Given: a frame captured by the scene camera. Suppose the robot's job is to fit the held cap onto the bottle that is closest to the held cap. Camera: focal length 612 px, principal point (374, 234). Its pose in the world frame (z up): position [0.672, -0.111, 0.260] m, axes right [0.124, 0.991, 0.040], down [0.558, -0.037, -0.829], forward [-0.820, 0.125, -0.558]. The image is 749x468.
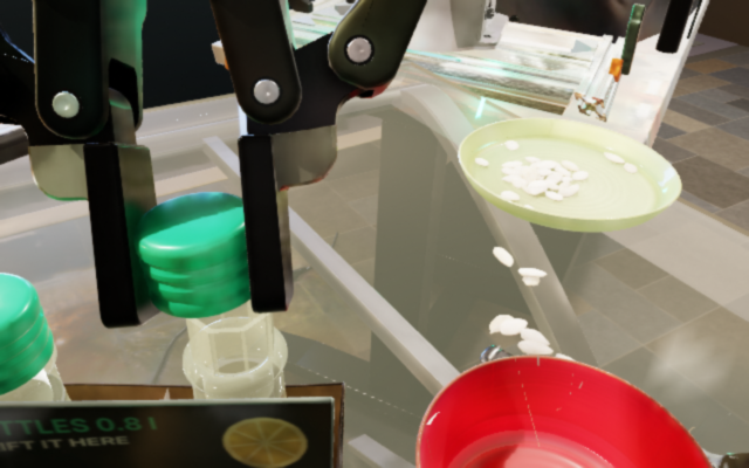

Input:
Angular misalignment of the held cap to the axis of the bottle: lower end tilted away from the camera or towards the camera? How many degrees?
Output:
towards, 4°

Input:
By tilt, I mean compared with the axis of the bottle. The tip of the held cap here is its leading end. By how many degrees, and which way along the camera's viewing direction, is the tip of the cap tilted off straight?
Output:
4° toward the camera

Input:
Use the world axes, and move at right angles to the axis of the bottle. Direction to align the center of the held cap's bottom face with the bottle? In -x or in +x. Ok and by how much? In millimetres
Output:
-x, 0.7 mm

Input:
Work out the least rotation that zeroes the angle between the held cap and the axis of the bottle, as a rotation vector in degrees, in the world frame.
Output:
[-5, 3, 0]

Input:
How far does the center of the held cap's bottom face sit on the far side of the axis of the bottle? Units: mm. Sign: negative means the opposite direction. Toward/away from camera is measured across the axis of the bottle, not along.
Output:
-0.1

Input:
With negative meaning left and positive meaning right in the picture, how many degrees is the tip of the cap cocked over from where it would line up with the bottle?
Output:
5°

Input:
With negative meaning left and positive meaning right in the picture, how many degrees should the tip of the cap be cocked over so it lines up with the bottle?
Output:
-5°

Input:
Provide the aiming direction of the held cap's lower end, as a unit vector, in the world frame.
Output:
[0.05, 0.09, -0.99]

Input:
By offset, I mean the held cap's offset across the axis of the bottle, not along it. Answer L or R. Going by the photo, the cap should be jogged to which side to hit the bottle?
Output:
R

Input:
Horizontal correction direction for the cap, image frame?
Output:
right

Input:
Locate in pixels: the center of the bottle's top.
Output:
(229, 304)

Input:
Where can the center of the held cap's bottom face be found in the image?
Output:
(209, 284)

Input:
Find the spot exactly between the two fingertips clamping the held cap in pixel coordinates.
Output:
(208, 306)

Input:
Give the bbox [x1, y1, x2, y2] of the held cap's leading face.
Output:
[150, 252, 267, 321]

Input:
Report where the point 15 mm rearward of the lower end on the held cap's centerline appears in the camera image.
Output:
(195, 227)

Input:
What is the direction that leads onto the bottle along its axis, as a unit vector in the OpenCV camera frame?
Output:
[-0.04, 0.83, 0.56]

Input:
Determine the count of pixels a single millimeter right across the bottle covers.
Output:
4.4

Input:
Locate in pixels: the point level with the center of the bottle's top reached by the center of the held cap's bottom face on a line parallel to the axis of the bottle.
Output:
(213, 307)

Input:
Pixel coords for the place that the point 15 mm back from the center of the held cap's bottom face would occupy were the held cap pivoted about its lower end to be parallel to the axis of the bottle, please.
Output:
(202, 228)
